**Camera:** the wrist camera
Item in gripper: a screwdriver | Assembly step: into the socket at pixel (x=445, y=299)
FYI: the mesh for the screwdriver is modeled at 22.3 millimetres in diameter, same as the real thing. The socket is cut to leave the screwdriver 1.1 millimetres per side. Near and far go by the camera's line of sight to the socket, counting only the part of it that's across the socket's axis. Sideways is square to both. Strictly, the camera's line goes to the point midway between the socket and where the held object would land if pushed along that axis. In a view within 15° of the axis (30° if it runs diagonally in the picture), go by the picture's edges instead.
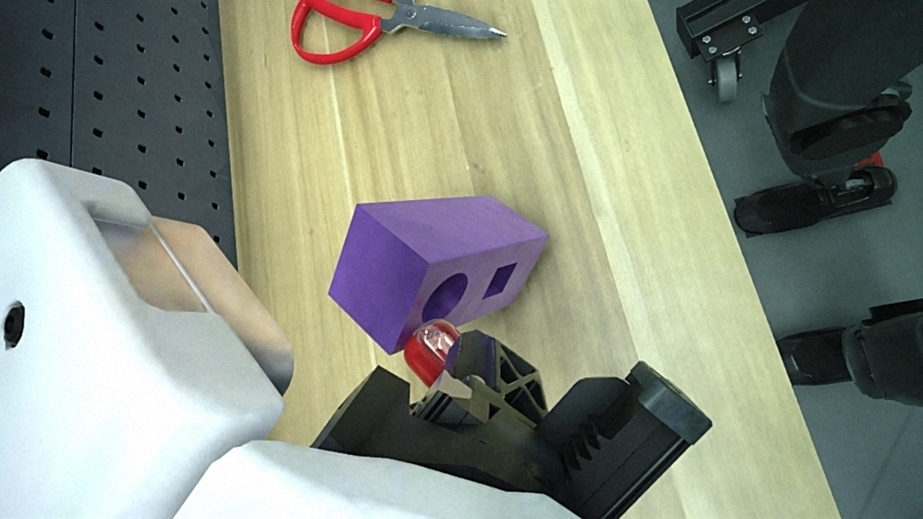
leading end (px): (420, 335)
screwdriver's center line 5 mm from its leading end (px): (429, 344)
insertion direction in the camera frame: [-0.71, -0.55, 0.43]
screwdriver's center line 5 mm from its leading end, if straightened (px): (429, 343)
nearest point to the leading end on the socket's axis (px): (447, 300)
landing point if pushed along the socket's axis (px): (418, 333)
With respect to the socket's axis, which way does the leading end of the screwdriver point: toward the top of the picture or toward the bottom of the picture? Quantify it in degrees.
up, 3°
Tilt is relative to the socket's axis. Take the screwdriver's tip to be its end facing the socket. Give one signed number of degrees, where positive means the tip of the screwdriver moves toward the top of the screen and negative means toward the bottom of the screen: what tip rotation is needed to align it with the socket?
-3
